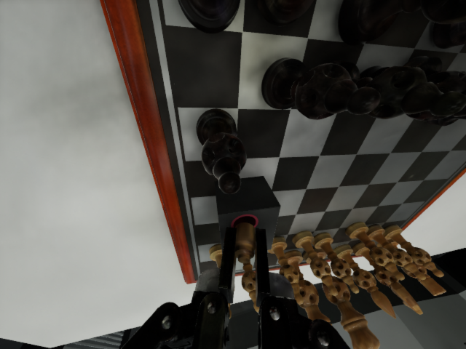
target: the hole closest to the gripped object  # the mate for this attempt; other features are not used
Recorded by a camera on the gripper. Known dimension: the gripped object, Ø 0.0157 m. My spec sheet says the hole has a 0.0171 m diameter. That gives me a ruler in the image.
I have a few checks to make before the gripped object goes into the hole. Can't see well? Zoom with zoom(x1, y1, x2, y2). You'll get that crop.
zoom(200, 180, 300, 280)
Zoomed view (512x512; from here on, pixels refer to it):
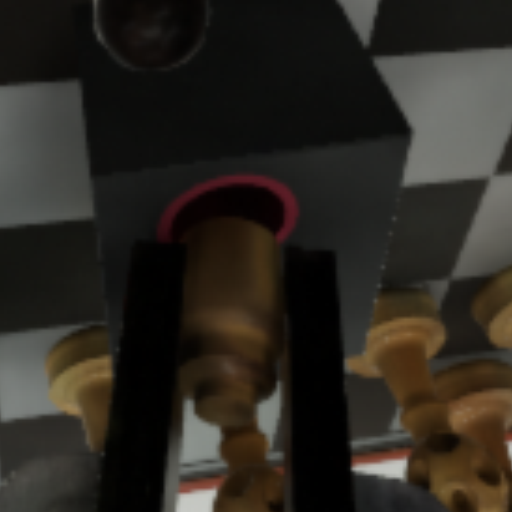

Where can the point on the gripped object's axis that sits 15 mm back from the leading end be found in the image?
x=226, y=346

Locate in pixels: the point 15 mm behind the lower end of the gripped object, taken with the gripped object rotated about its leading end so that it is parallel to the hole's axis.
x=256, y=344

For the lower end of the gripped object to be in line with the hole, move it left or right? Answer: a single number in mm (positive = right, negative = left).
0.6

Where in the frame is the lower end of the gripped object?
x=229, y=246

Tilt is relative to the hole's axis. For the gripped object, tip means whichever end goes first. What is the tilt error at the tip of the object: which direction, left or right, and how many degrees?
Right, 14°

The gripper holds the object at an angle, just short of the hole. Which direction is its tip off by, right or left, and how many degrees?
Right, 14 degrees

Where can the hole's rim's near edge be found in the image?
x=218, y=186

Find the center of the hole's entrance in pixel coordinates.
x=228, y=224

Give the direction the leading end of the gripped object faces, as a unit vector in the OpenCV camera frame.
[0.09, -0.57, 0.81]

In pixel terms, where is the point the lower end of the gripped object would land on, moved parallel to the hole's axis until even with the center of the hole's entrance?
x=226, y=234
